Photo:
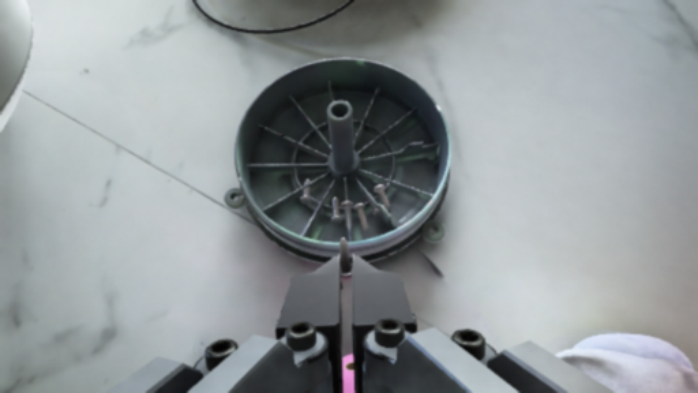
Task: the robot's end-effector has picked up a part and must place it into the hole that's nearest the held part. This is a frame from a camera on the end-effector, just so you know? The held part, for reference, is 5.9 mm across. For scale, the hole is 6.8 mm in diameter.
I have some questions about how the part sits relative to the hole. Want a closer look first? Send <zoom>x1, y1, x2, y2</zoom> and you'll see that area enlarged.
<zoom>210, 163, 440, 393</zoom>
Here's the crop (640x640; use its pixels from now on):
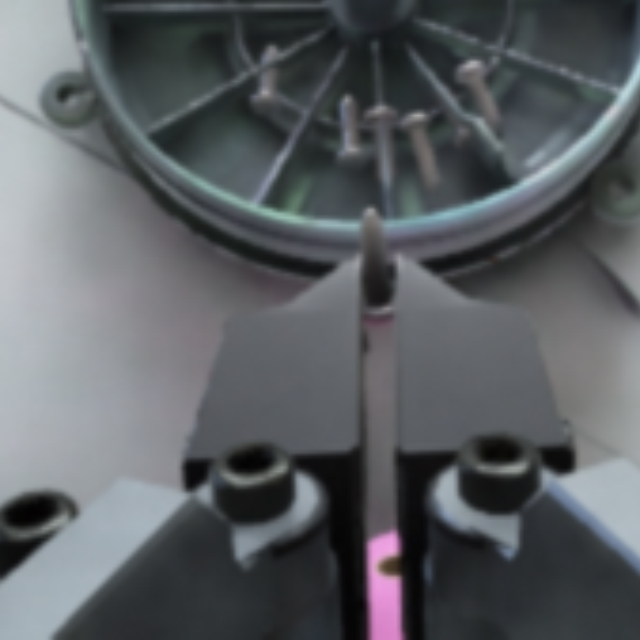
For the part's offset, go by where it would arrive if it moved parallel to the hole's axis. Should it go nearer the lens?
No
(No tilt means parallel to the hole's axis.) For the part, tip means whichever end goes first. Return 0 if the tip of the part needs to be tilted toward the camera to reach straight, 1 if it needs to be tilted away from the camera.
0
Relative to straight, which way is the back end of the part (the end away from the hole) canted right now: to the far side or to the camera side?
Camera side
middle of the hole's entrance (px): (403, 565)
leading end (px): (380, 320)
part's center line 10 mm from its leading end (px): (373, 248)
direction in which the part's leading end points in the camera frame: [0.08, 0.97, 0.22]
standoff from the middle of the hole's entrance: 34.5 mm
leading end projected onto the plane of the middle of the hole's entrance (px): (403, 586)
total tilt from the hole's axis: 13°
